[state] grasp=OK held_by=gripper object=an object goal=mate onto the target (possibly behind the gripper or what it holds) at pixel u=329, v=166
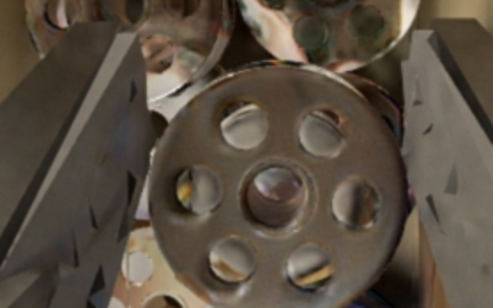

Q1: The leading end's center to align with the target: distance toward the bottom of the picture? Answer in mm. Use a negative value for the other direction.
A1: 2.3
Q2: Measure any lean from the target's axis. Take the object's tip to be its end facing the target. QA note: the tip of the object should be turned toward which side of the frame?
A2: Right
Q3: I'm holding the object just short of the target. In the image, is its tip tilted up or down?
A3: Up
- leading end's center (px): (278, 173)
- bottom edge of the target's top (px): (328, 260)
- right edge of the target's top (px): (424, 168)
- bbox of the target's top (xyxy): [236, 73, 423, 259]
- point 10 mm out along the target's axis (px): (328, 180)
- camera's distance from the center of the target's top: 10.1 cm
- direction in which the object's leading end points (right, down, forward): [0.02, -0.06, 1.00]
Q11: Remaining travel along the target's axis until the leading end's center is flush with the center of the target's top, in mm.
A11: Can't tell exactly when looking along the axis: about 10 to 21 mm. A side view would help.
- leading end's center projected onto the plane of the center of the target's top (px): (288, 149)
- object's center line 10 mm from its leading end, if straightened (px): (271, 191)
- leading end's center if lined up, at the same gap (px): (328, 194)
